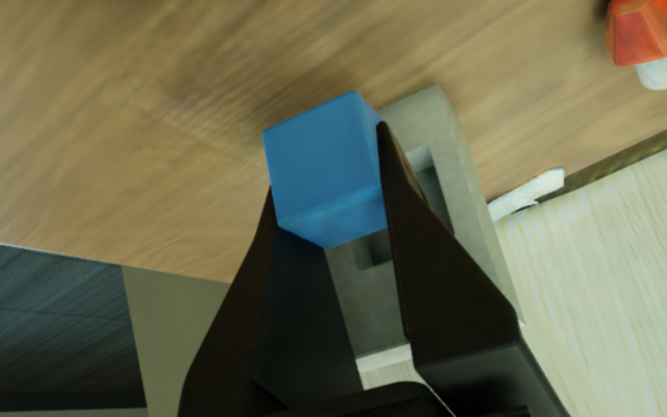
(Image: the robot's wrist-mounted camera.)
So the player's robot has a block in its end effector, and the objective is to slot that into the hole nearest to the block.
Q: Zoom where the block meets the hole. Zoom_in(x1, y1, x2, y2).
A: zoom_in(240, 50, 540, 350)
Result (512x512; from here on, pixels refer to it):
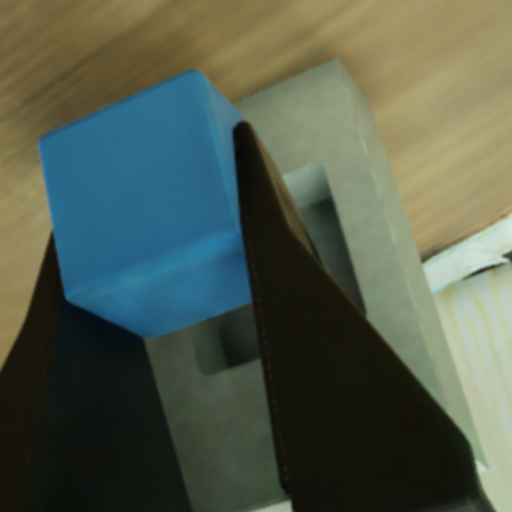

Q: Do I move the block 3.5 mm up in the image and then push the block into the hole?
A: Yes. It's already straight, so go ahead.

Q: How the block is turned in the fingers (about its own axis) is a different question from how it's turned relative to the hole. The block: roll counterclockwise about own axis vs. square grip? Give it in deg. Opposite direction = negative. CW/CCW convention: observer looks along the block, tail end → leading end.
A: 1

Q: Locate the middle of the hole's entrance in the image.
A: (261, 268)

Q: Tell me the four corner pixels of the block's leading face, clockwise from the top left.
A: (116, 193), (261, 132), (303, 286), (147, 343)

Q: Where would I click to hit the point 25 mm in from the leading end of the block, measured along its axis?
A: (141, 188)

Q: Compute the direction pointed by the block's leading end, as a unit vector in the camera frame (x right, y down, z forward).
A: [0.44, 0.28, 0.85]

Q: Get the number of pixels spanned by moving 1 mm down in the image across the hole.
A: 4.6

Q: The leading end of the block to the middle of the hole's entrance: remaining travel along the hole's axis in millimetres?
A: 29.2 mm

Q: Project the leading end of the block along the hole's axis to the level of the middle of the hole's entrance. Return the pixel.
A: (264, 284)
